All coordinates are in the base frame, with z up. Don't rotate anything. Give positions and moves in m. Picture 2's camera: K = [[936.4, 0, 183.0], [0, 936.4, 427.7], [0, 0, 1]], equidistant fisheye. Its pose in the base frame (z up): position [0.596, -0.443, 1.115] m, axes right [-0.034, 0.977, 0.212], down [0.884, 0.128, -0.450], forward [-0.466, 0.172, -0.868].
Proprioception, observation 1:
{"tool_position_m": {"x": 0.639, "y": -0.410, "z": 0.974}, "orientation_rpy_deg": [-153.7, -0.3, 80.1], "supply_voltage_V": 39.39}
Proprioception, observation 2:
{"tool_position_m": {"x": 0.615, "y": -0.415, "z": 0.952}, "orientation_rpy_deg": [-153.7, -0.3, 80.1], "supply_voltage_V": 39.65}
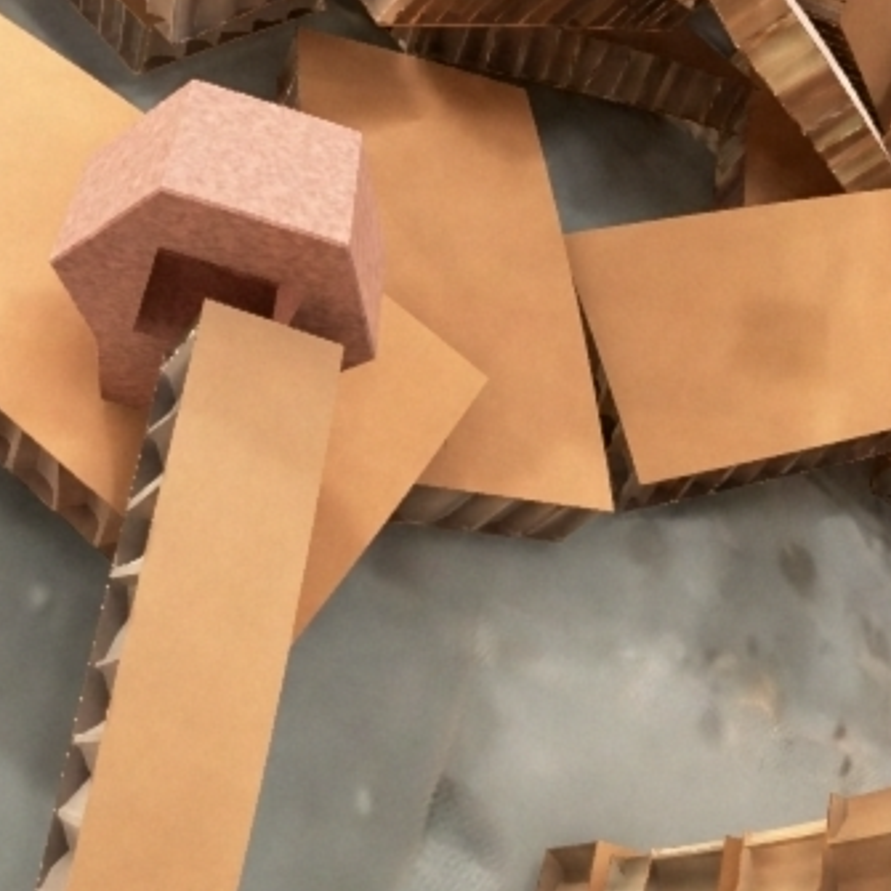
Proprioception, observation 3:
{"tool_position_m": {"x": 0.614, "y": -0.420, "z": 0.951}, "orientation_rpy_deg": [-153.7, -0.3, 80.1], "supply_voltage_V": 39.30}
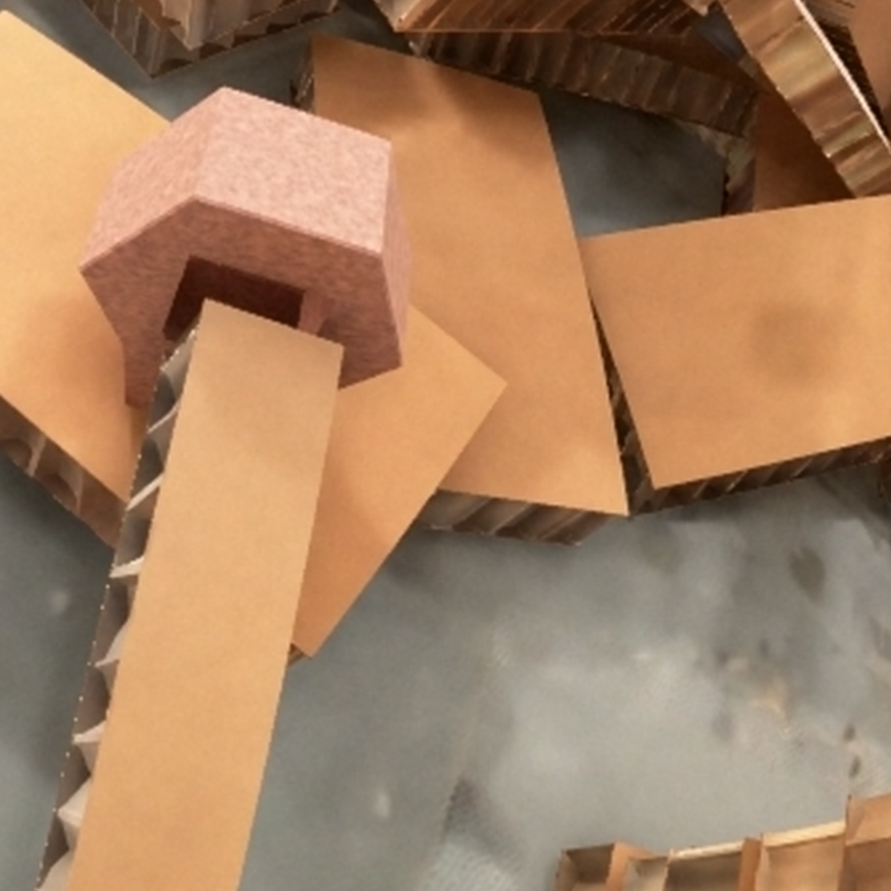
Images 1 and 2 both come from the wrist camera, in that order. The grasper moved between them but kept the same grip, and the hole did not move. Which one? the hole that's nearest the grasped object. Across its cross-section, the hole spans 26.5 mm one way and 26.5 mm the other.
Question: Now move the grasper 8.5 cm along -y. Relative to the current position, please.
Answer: {"x": 0.000, "y": -0.085, "z": 0.000}
